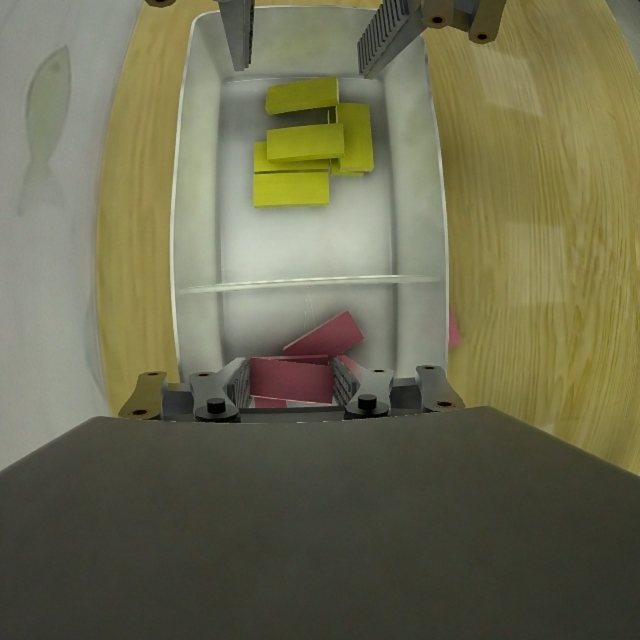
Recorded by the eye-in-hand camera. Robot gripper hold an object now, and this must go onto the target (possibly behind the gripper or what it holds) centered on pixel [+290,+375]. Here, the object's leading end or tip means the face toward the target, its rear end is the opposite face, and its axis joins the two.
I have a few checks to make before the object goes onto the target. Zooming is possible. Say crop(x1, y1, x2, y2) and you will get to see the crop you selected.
crop(210, 310, 380, 480)
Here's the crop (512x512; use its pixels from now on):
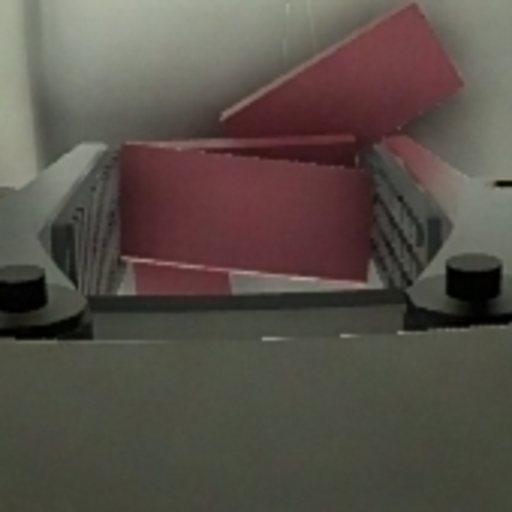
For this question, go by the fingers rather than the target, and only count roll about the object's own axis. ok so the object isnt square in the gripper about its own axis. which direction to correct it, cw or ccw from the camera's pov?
ccw
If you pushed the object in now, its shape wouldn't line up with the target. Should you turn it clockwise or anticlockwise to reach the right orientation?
Turn it anticlockwise.
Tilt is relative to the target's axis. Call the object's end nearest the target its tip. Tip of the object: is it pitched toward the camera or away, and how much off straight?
Away, 25°
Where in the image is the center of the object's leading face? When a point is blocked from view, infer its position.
[243, 218]
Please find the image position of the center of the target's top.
[241, 197]
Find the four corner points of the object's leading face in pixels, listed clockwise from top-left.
[126, 150], [372, 176], [363, 285], [112, 258]
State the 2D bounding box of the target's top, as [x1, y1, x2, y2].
[120, 140, 360, 250]
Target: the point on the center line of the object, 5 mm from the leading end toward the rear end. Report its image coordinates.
[242, 214]
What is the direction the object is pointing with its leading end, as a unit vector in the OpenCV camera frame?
[-0.08, 0.31, 0.95]
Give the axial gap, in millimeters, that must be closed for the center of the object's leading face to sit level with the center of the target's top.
13.2 mm
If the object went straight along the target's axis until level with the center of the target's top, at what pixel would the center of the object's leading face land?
[243, 197]
